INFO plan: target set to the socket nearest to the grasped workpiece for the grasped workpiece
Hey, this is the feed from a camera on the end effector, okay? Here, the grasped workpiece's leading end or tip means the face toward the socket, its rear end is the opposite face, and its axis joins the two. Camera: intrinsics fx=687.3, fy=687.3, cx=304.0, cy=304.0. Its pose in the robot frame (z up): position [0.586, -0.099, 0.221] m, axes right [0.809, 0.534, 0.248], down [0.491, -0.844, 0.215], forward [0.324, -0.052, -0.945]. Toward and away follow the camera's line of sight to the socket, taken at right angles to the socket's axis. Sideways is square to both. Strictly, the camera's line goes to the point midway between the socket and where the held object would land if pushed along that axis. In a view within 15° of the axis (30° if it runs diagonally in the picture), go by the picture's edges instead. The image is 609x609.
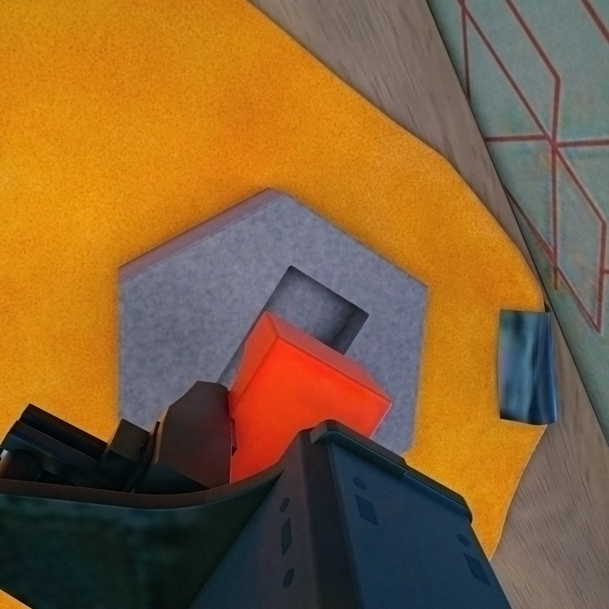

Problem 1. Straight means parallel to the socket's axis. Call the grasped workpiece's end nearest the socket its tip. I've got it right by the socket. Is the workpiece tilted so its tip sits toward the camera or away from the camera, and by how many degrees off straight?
Tip away from the camera, 5°
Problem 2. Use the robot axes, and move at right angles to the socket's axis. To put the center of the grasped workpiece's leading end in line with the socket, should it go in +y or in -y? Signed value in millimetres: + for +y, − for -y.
11
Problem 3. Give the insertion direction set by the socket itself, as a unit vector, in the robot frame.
[0.00, 0.00, -1.00]
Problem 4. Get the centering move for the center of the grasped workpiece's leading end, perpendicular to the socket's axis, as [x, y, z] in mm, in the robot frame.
[8.1, 11.4, 0.0]
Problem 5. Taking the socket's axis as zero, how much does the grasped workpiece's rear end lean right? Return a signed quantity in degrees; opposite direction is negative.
-4
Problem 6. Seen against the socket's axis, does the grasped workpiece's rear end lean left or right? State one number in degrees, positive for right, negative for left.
-4
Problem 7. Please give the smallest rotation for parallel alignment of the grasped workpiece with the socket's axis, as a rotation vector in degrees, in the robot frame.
[-1, 7, 0]
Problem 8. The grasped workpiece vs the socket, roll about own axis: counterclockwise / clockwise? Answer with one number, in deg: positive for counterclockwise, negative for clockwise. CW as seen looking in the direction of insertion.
1
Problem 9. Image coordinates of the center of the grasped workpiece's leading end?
(254, 435)
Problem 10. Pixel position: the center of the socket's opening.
(278, 373)
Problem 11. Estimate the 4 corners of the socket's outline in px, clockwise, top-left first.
(290, 264), (370, 314), (267, 475), (183, 433)
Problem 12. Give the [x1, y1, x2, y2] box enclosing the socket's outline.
[183, 264, 370, 475]
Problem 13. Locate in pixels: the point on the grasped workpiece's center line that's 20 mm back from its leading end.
(260, 468)
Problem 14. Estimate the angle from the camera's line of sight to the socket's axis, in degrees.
22°
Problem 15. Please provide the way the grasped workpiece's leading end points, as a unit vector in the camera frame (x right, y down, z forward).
[-0.14, -0.18, 0.97]
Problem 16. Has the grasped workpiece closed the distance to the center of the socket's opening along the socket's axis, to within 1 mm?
No
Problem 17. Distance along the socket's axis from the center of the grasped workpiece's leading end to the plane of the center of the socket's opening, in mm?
32 mm
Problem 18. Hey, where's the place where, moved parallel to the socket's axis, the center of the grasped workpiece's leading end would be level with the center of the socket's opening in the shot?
(235, 393)
